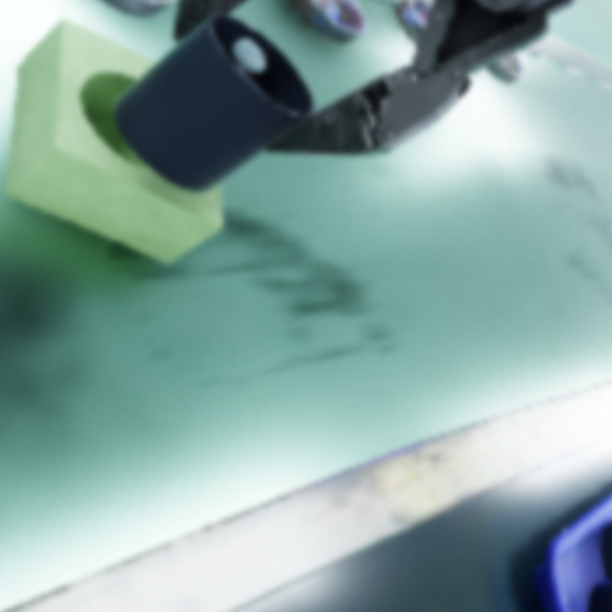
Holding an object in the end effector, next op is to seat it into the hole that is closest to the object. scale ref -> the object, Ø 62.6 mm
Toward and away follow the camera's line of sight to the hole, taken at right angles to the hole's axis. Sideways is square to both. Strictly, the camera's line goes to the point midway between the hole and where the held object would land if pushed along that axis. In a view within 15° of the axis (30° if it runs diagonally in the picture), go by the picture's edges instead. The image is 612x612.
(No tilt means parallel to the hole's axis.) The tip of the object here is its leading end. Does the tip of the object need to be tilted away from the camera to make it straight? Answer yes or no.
yes

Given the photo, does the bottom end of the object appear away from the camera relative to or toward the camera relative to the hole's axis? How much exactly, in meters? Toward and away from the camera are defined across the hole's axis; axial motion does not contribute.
Unclear from this view: somewhere between 0.0070 m toward and 0.0060 m away. I'd look again from closer, or from another side.

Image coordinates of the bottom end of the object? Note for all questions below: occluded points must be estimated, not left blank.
(164, 143)

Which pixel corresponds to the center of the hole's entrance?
(138, 121)

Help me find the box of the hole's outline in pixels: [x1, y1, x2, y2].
[80, 71, 191, 174]

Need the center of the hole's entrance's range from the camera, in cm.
50.8 cm

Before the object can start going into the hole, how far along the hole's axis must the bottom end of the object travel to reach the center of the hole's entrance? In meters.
0.0050 m

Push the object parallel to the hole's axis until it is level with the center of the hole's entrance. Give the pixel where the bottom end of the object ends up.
(158, 148)
